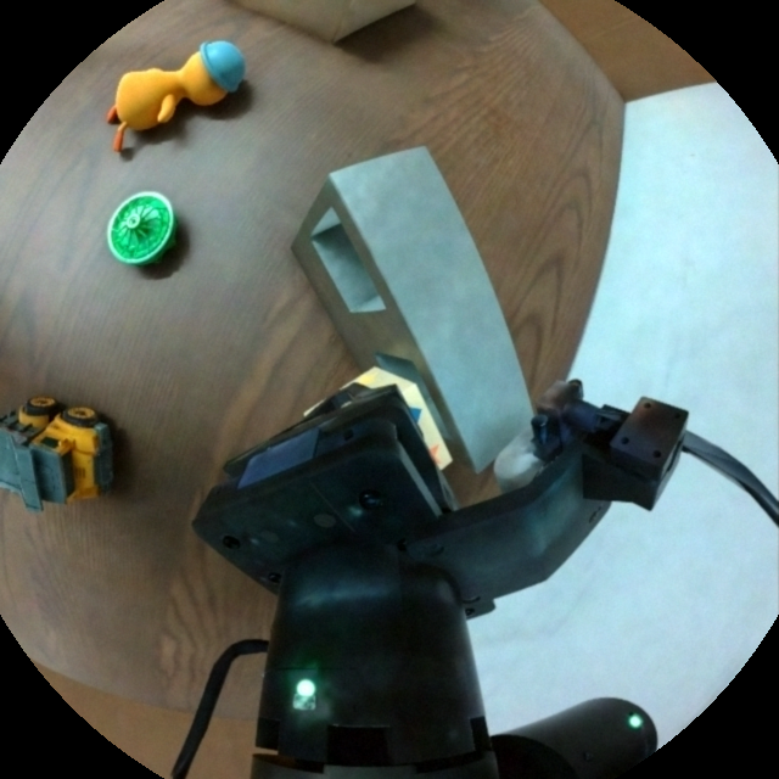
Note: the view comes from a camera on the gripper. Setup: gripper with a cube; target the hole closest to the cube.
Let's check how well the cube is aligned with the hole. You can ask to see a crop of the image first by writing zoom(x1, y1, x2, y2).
zoom(310, 300, 540, 530)
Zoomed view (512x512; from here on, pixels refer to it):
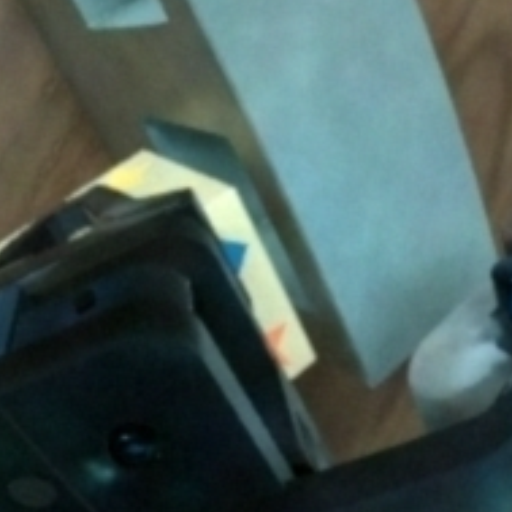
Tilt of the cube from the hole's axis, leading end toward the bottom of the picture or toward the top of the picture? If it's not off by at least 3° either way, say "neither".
neither
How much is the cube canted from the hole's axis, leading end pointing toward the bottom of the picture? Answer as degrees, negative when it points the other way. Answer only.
1
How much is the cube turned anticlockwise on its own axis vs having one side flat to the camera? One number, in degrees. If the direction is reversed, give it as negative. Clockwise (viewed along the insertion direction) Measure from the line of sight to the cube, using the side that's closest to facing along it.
-30
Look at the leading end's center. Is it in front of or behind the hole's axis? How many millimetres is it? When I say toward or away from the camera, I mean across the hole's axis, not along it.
Hard to tell from this view: probably between 6 mm in front and 4 mm behind. A closer look or another angle would help.
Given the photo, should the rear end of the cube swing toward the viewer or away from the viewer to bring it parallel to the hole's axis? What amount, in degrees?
toward, 1°
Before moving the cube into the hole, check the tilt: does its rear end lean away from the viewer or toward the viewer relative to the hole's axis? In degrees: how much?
away, 1°
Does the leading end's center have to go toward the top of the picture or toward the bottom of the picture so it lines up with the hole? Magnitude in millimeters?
up, 9 mm
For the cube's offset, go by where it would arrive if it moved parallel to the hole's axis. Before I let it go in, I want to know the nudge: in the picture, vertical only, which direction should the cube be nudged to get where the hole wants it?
Up
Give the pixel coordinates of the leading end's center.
[227, 248]
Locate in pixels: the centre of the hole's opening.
[221, 209]
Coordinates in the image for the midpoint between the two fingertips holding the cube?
[131, 282]
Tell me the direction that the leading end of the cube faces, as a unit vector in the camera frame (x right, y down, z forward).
[0.80, -0.55, 0.23]
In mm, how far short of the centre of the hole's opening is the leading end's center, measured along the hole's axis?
6 mm
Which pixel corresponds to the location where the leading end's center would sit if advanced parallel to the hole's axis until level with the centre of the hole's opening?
[245, 235]
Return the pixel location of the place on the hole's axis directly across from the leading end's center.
[204, 222]
